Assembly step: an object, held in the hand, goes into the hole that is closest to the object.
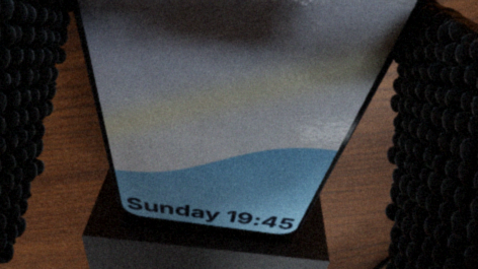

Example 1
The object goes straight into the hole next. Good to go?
No. Tilt the object's rear end 10° farther from the camera, pivoting on its leading end. Move the object 0.6 mm left and 2.3 mm farther from the camera. Then slide it straight in.
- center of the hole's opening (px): (207, 227)
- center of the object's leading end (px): (209, 218)
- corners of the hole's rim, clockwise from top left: (124, 210), (290, 228), (291, 245), (119, 226)
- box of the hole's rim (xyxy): [119, 210, 291, 245]
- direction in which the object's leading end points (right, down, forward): [-0.11, 0.61, 0.78]
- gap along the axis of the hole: 9.7 mm
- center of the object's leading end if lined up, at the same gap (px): (209, 214)
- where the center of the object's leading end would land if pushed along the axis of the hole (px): (208, 232)
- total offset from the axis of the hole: 2.4 mm
